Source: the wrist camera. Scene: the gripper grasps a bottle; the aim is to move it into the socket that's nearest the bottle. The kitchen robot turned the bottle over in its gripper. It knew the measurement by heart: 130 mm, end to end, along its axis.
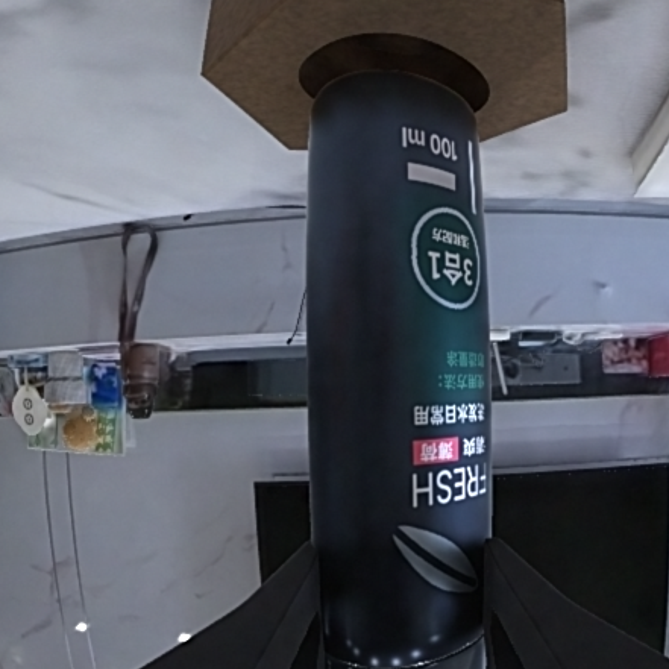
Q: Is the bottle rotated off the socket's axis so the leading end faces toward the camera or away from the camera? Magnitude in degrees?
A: Toward, 1 deg
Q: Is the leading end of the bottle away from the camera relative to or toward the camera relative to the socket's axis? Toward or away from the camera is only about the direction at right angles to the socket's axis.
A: Away
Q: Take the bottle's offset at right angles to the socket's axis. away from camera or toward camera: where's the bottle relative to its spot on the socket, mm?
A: away from camera, 3.6 mm
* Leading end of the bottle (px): [396, 102]
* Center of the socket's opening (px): [397, 86]
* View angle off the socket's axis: 58 deg
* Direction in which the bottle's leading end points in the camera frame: [-0.02, -1.00, 0.01]
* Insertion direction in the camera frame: [-0.04, -1.00, 0.03]
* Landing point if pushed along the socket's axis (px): [396, 95]
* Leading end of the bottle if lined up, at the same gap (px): [397, 94]
